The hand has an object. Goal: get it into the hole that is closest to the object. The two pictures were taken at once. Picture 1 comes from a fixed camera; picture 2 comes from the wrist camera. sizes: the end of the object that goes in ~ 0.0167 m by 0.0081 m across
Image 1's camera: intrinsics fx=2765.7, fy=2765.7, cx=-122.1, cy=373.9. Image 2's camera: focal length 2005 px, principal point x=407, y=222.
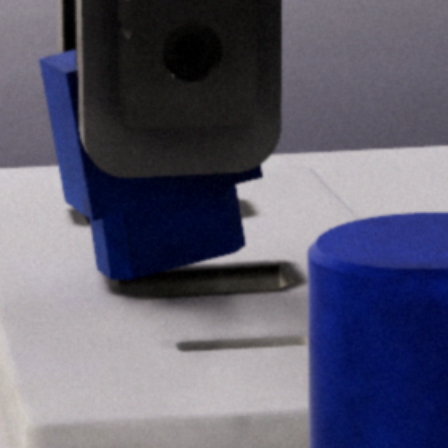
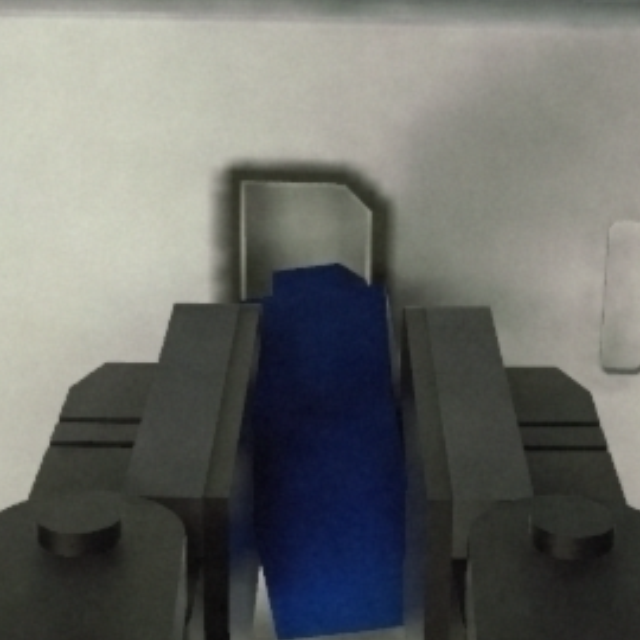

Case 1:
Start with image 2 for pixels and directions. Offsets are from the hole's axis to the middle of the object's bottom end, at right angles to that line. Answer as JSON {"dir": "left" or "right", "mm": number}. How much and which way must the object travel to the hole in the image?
{"dir": "left", "mm": 2.5}
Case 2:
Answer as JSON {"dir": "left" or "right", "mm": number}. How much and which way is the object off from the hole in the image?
{"dir": "right", "mm": 2.5}
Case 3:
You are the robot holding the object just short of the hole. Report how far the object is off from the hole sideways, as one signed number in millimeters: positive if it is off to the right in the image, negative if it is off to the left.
+2.5 mm
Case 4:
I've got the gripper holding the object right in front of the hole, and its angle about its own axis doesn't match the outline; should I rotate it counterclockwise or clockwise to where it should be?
Rotate it 9.5° clockwise.
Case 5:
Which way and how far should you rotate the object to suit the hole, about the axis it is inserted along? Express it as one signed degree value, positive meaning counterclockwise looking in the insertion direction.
-9.5°
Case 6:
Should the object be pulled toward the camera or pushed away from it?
pulled
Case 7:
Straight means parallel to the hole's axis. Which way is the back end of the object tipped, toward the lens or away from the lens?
Away from the lens
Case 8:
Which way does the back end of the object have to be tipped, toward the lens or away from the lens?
Toward the lens
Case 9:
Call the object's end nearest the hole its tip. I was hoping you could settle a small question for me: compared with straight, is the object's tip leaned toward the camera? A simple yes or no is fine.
Yes
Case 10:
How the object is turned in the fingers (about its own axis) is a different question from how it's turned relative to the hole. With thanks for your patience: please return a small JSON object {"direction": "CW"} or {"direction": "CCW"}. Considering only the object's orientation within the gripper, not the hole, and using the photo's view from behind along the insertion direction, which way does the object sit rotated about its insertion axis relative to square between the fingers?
{"direction": "CCW"}
